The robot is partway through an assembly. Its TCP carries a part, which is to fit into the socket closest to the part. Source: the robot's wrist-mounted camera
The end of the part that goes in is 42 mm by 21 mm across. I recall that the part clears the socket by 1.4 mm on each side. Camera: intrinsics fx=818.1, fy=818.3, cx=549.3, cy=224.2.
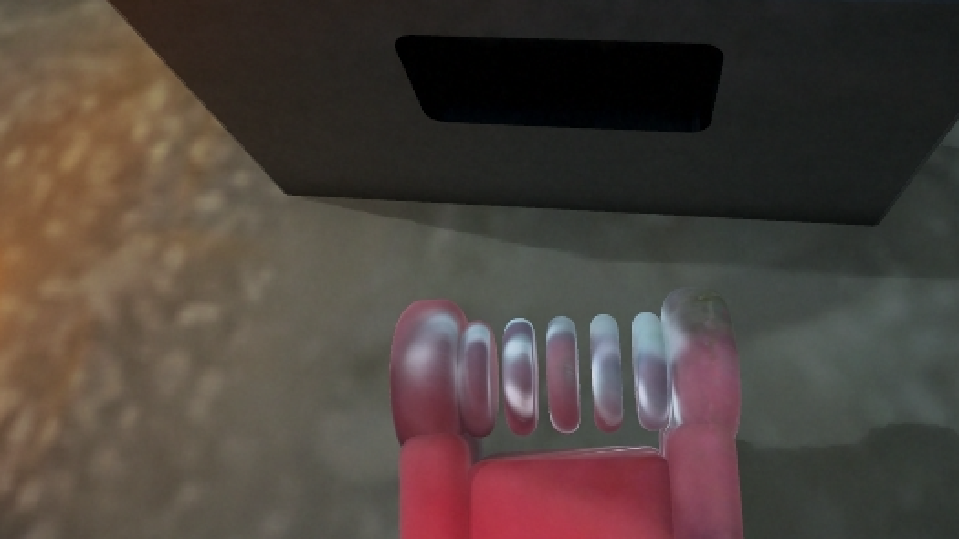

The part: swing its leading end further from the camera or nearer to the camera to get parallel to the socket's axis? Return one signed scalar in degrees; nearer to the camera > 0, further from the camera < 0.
-11

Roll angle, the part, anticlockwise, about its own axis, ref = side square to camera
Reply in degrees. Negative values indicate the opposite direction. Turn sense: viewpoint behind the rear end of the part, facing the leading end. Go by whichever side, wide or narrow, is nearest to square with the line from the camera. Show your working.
Across its leading end, its midline runs from (407, 300) to (719, 285)
Square to the camera, that would run from (405, 300) to (718, 286)
So it's rolled about 3° anticlockwise
=> 3

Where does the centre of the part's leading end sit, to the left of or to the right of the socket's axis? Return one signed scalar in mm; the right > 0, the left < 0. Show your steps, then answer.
Leading end at (561, 293), socket at (560, 87)
Gap along the axis ≈ 31.0 mm
Pushed straight in, it lands at (580, 90)
Its miss has a component of 20.1 px to the right
Scale that way ≈ 6.87 px/mm
Offset = 20.1 / 6.87 = 2.9 mm
=> 2.9

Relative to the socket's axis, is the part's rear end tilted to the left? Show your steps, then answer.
Leading end at (561, 293)
20 mm back along its center line: (568, 450)
If it were straight, that would be at (547, 449)
The difference has a component of 22.1 px to the right
At about 8.02 px/mm, that's 22.1 / 8.02 = 2.8 mm
Its rear end leans asin(2.8 / 20) = 8° that way, so its leading end points to the left
=> No

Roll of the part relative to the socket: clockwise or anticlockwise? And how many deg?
1 deg clockwise
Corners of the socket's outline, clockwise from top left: (388, 34), (726, 44), (708, 133), (427, 121)
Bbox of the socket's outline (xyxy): [388, 34, 726, 133]
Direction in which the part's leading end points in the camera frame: [-0.04, -0.98, 0.18]
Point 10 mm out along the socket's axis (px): (554, 148)
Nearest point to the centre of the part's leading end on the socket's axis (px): (539, 290)
